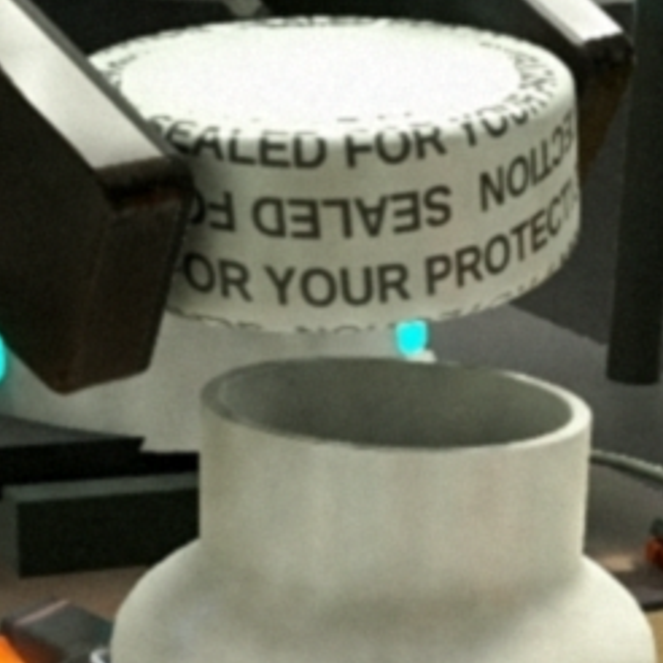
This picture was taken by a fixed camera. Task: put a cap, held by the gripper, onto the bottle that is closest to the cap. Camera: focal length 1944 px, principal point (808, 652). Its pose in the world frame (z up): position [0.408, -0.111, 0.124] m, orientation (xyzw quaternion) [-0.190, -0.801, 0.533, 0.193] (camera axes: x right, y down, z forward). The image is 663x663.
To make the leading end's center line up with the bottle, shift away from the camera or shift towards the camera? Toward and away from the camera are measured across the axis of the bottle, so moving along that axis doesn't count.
towards

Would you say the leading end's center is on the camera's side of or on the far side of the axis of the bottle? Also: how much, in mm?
far side, 3.7 mm

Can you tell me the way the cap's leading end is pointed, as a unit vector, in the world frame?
[-0.14, -0.10, -0.99]

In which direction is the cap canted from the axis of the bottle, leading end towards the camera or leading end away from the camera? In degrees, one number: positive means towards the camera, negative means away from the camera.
-8.0

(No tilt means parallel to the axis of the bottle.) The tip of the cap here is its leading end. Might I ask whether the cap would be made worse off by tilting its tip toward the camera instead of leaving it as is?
No

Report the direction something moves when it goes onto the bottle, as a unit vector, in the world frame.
[0.00, 0.00, -1.00]

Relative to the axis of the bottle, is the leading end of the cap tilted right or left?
right

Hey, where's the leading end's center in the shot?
(338, 255)

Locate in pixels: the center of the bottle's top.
(399, 399)

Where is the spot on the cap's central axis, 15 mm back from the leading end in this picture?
(322, 71)

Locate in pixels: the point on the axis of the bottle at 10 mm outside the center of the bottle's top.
(403, 280)

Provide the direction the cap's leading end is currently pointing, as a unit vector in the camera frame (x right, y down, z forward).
[-0.03, 0.87, 0.50]

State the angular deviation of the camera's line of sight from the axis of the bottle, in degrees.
75.5°

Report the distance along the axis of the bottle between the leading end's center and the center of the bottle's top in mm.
11.0 mm

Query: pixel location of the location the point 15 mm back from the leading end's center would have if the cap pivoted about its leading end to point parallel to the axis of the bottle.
(342, 68)

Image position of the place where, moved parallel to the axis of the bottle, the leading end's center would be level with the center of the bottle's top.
(336, 384)
